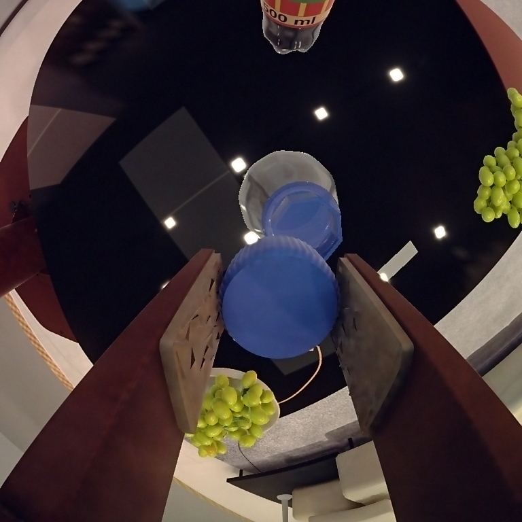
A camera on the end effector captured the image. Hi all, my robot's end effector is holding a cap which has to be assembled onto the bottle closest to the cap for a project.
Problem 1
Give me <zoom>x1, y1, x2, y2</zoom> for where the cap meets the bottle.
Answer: <zoom>190, 180, 410, 400</zoom>
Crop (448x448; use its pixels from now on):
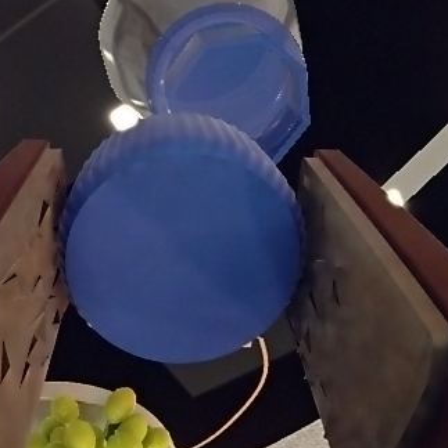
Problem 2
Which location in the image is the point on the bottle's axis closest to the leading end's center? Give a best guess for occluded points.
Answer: (259, 139)
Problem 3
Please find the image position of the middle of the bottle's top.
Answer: (240, 106)
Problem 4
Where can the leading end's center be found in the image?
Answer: (177, 217)
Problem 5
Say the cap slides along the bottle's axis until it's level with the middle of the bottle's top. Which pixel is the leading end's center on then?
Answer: (174, 172)
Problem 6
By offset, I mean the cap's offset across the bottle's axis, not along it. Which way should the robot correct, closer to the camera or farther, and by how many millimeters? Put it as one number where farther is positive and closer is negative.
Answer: -8 mm
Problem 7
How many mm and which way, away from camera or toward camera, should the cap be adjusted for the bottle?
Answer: 8 mm toward the camera.
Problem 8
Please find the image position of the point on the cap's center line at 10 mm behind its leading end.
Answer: (181, 246)
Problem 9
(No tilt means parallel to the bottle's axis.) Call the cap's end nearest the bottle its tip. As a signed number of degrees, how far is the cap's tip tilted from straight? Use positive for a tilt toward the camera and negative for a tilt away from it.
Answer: -5°
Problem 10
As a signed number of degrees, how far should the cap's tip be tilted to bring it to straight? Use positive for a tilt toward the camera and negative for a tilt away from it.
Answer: +5°
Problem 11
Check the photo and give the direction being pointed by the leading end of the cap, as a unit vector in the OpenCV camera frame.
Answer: [0.02, -0.27, 0.96]
